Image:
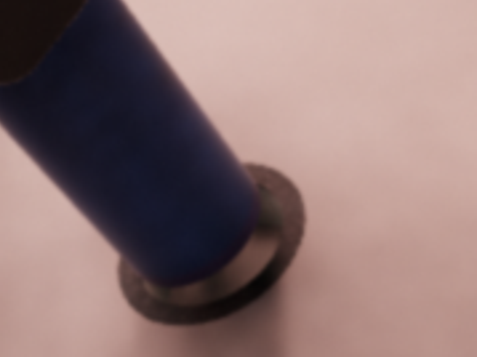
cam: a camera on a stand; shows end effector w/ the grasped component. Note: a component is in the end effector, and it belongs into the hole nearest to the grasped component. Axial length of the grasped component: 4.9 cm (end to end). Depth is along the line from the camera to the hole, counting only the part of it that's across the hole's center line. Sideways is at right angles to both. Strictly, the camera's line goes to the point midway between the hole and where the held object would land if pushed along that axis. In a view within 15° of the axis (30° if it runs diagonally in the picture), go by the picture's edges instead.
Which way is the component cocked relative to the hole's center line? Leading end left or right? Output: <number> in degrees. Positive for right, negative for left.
4.4
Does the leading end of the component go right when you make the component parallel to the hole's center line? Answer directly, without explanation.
no
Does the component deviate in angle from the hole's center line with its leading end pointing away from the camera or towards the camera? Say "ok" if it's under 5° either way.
ok
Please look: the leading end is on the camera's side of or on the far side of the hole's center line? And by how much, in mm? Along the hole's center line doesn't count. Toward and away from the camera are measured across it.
0 mm
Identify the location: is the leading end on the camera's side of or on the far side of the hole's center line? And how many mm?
0 mm
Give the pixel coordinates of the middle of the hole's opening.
(209, 240)
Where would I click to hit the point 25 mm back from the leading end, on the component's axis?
(69, 72)
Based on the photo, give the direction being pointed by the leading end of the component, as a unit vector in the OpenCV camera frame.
[0.45, 0.60, 0.66]
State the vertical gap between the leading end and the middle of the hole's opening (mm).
3 mm
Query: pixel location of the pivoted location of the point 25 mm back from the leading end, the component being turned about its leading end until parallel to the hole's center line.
(85, 59)
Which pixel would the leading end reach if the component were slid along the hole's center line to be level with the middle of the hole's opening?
(206, 243)
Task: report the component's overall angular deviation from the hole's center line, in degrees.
4.5°
